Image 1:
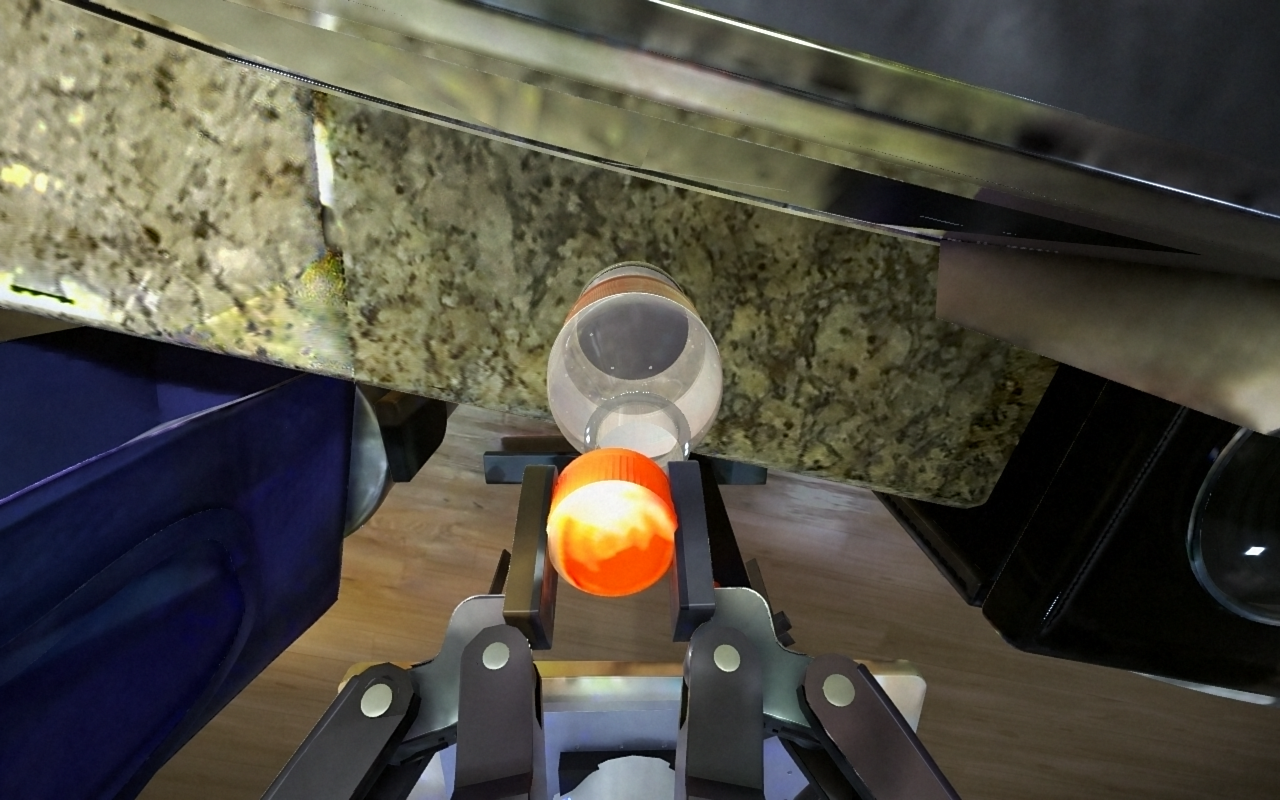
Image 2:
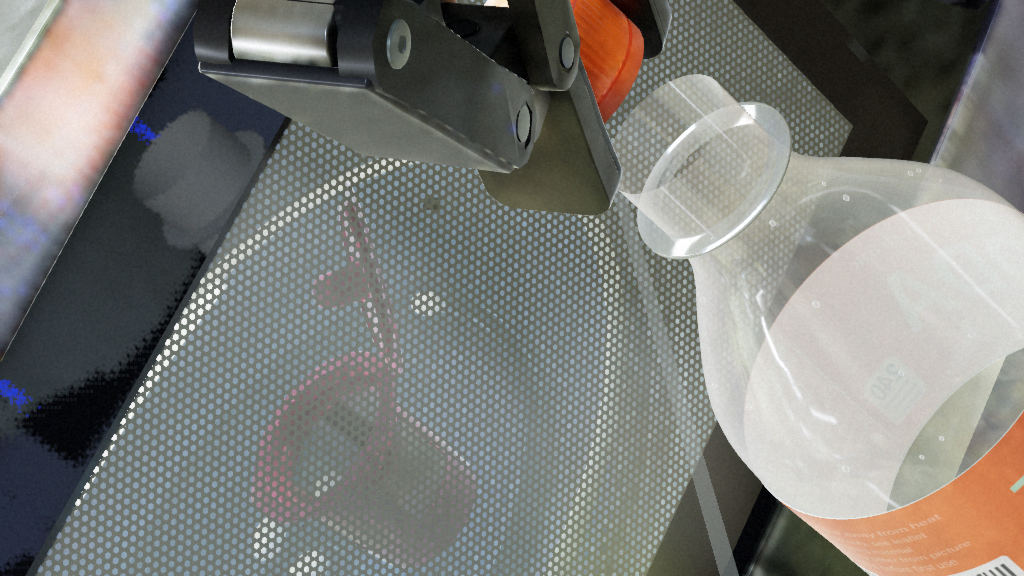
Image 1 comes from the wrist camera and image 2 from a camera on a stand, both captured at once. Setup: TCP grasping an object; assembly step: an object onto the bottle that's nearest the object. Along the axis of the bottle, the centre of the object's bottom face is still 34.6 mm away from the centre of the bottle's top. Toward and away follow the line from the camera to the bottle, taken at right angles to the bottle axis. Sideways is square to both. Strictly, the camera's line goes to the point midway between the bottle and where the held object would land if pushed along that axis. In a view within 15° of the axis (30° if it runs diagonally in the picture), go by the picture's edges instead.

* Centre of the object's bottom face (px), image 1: (613, 503)
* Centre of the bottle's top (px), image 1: (637, 443)
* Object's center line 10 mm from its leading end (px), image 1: (612, 526)
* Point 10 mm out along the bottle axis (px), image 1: (638, 458)
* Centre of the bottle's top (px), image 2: (709, 176)
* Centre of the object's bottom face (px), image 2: (575, 91)
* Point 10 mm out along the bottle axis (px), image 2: (675, 143)
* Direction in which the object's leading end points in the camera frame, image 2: [0.66, 0.55, 0.51]
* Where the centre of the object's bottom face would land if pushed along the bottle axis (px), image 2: (699, 207)
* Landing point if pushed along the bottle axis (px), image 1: (615, 442)
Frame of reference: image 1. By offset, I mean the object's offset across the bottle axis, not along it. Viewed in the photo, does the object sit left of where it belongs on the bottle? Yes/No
Yes
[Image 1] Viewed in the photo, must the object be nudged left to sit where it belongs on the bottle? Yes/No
No
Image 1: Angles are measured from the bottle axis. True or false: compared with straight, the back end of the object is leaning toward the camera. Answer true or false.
true
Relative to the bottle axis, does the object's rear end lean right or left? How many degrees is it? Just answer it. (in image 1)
1° right
